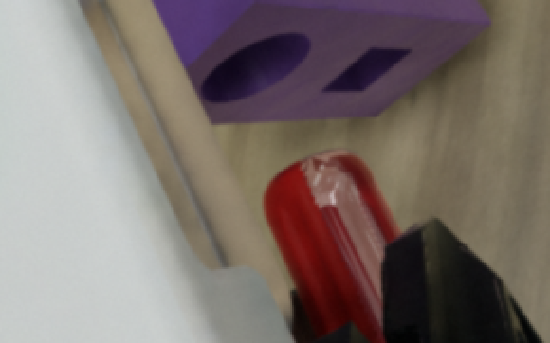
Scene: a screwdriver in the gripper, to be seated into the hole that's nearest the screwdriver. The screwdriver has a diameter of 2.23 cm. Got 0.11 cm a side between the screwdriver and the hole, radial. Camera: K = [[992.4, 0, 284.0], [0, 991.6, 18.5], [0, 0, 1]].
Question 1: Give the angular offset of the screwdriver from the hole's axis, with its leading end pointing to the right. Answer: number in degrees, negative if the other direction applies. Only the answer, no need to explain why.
3
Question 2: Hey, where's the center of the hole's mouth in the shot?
(256, 69)
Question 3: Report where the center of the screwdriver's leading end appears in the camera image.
(306, 167)
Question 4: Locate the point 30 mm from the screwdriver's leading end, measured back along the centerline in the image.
(374, 314)
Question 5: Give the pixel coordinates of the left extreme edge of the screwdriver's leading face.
(262, 188)
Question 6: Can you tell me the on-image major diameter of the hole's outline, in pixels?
121 px
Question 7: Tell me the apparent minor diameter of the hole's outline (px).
46 px
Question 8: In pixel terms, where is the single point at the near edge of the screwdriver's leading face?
(299, 153)
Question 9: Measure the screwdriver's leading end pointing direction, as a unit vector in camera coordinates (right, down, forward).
[-0.39, -0.81, 0.43]
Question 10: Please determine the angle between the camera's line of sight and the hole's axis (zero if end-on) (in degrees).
68°
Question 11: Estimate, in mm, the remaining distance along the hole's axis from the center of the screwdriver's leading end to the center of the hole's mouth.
23 mm
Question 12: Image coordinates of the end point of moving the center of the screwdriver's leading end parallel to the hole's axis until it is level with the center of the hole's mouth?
(255, 69)
